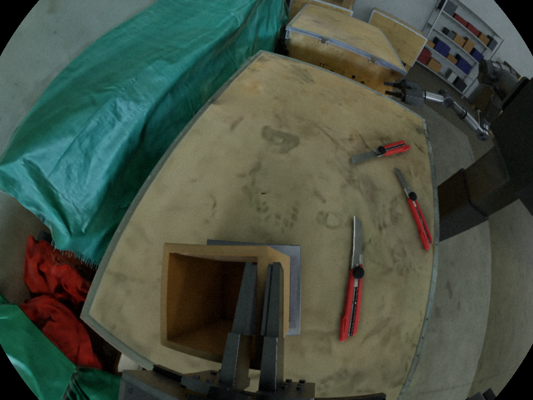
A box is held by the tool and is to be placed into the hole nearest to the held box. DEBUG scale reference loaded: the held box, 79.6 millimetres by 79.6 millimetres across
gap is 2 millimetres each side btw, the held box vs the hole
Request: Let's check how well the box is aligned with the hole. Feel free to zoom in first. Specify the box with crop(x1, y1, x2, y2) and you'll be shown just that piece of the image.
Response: crop(210, 220, 380, 390)
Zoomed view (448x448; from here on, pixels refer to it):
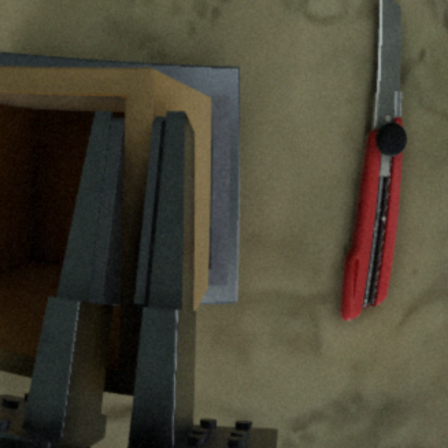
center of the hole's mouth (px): (130,188)
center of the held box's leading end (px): (113,191)
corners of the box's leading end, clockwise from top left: (29,94), (211,96), (208,290), (23,270)
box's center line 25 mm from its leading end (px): (92,197)
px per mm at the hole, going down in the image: 1.9
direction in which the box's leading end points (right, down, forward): [0.24, 0.33, 0.91]
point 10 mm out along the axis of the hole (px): (132,188)
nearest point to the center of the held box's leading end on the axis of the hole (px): (139,189)
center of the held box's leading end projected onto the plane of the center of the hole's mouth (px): (109,190)
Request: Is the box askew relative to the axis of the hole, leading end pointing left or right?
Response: right
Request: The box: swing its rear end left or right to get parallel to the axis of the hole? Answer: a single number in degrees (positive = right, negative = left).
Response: 20
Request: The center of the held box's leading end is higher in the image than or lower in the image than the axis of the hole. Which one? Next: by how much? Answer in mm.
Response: 1.1 mm lower
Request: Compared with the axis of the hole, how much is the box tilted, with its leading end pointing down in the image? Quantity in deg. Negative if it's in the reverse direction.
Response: -5
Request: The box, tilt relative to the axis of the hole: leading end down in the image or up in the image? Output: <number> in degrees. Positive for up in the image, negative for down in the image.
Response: 5
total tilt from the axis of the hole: 20°
